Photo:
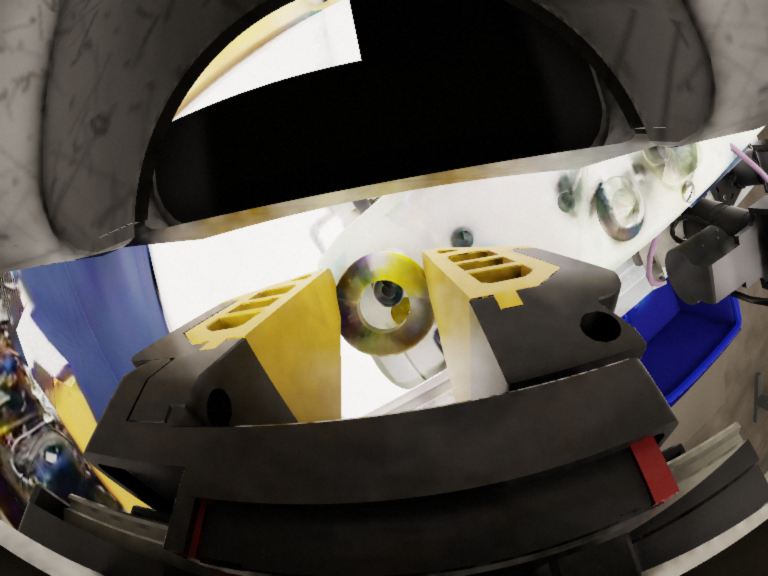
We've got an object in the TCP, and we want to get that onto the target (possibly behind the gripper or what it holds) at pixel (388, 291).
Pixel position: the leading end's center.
(383, 303)
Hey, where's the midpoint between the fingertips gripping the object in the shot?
(379, 275)
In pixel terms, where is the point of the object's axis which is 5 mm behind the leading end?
(382, 306)
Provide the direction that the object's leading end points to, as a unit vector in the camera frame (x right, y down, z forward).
[0.05, -0.16, 0.99]
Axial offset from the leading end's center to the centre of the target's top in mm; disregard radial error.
Can't tell exactly from nearly end-on: about 0 to 11 mm. A look from the side would help.
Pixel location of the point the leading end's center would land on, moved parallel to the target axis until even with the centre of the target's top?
(383, 302)
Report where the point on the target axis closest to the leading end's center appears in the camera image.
(388, 292)
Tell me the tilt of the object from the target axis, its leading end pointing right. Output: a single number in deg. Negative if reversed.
1
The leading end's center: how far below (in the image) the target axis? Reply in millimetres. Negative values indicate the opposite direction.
4.0
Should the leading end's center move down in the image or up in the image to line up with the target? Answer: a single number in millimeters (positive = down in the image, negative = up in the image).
-4.0
